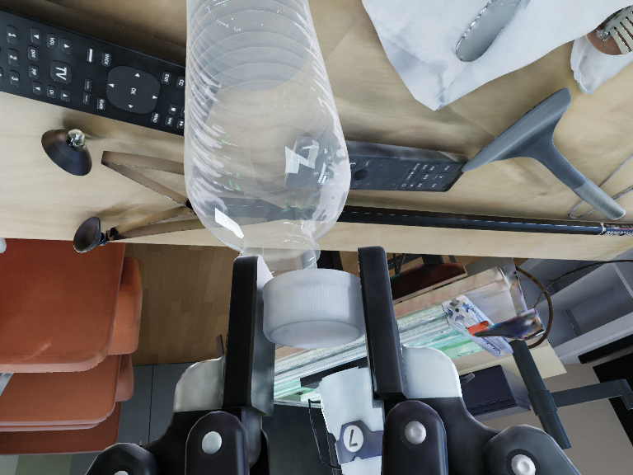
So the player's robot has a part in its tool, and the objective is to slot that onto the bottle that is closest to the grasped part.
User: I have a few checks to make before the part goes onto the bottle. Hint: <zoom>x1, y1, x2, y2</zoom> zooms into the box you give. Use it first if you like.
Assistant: <zoom>190, 110, 490, 410</zoom>
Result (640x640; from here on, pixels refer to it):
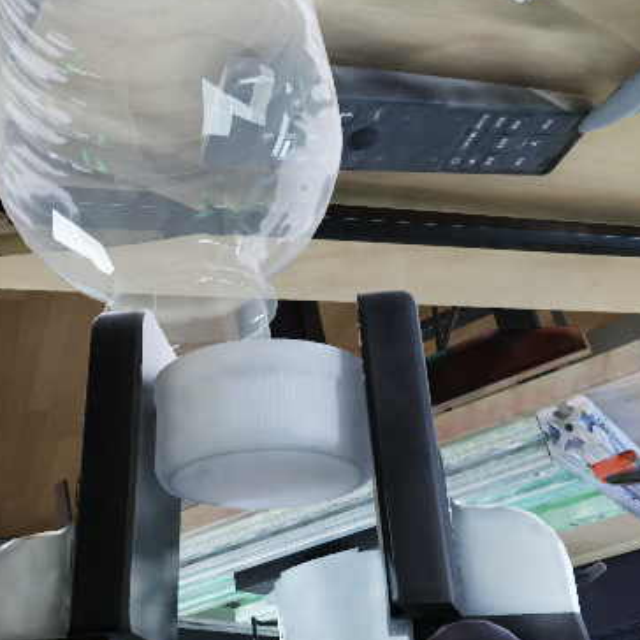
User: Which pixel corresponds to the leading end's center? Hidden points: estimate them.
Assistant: (264, 387)
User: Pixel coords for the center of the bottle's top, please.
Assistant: (191, 321)
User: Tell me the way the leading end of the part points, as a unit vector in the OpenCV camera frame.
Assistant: [-0.03, -0.86, 0.51]
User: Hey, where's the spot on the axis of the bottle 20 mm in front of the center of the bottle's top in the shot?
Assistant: (206, 442)
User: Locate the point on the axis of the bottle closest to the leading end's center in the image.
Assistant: (206, 445)
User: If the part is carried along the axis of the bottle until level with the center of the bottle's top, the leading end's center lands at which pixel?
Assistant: (242, 254)
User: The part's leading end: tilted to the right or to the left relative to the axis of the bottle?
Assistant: right
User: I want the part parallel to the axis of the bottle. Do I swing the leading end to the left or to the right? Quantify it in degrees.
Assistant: left, 7 degrees
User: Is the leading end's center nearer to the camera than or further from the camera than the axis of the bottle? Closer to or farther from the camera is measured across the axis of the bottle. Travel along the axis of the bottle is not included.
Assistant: nearer
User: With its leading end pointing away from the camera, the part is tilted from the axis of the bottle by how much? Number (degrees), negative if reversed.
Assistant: -1
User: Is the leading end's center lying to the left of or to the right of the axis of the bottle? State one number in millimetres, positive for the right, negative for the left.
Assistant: 8.9
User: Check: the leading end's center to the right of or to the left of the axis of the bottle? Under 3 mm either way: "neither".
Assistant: right
